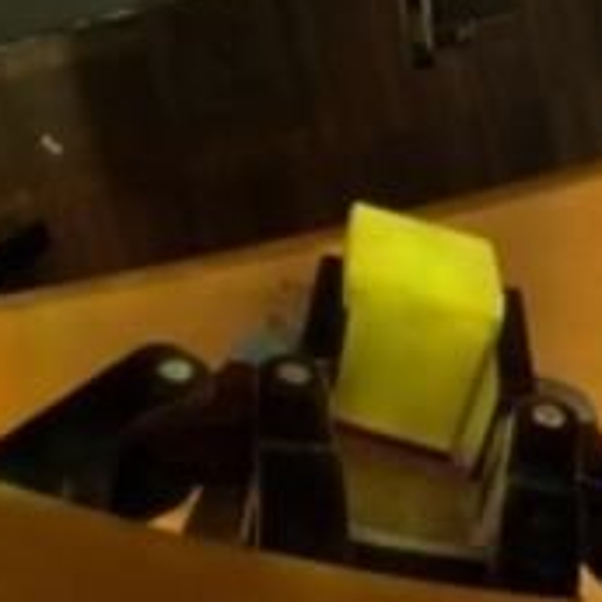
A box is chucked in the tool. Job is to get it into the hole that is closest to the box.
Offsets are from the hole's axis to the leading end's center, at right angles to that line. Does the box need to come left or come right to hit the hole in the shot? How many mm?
Right, 3.5 mm
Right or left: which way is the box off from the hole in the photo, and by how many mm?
Left, 3.5 mm
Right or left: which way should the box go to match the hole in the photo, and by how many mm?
Right, 3.5 mm
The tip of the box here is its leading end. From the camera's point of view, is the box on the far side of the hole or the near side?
The near side
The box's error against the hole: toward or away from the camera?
Toward
